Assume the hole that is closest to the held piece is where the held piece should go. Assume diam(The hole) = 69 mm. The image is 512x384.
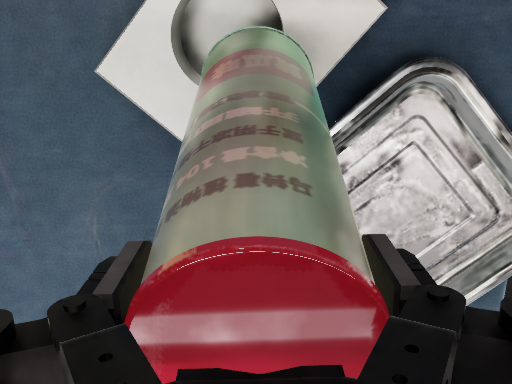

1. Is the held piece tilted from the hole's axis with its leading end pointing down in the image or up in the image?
Up
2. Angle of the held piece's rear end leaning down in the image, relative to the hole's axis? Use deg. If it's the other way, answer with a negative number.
12
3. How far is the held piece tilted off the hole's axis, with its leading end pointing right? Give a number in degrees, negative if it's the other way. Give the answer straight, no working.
-1
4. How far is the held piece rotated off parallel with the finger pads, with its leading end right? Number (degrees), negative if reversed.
1
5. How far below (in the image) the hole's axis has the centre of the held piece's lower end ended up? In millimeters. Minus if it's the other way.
25.8
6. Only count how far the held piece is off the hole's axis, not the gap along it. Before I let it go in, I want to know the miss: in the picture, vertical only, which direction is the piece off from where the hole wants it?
Down
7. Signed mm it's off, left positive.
-18.6 mm
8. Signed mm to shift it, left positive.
18.6 mm
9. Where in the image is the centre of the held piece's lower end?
(257, 83)
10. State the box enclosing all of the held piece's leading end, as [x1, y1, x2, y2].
[200, 25, 313, 134]
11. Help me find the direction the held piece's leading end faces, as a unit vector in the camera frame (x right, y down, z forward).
[0.00, -0.53, 0.85]
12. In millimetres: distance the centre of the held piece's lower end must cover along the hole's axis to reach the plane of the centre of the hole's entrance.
Unclear when looking along the axis: about 3 to 35 mm. A look from the side would help.
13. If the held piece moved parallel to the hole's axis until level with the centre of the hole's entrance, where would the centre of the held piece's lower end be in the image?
(257, 80)
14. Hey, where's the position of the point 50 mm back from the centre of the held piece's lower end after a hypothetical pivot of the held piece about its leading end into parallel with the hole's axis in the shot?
(255, 97)
